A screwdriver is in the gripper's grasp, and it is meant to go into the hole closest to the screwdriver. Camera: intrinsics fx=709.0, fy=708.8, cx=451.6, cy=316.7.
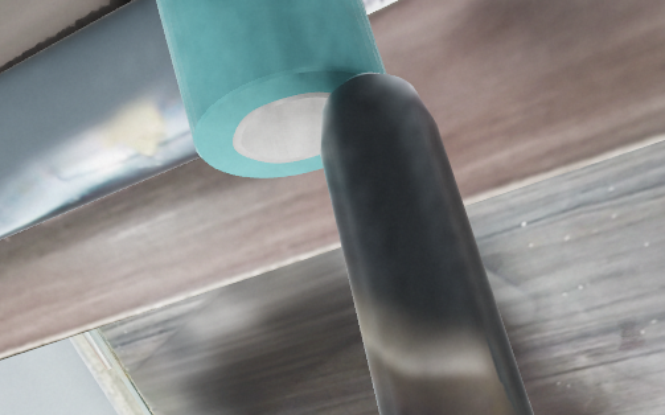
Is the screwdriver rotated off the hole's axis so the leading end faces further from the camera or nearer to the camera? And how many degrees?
15° further
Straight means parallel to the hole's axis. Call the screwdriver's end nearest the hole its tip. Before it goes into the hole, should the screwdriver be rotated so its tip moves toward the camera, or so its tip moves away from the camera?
It should be rotated so its tip moves toward the camera.
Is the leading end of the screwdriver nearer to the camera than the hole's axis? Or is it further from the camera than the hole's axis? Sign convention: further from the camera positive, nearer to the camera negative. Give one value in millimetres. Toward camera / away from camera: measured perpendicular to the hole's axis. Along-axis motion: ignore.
-12
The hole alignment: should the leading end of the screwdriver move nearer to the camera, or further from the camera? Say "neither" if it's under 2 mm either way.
further
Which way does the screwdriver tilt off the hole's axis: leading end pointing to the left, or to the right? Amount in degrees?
2° right
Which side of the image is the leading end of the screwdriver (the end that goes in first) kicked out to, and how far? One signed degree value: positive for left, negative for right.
-2°
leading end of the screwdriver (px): [365, 90]
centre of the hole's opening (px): [298, 130]
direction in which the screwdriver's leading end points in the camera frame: [-0.26, -0.86, 0.44]
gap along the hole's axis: 3 mm
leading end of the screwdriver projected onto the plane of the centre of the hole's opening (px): [360, 77]
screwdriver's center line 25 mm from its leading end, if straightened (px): [408, 228]
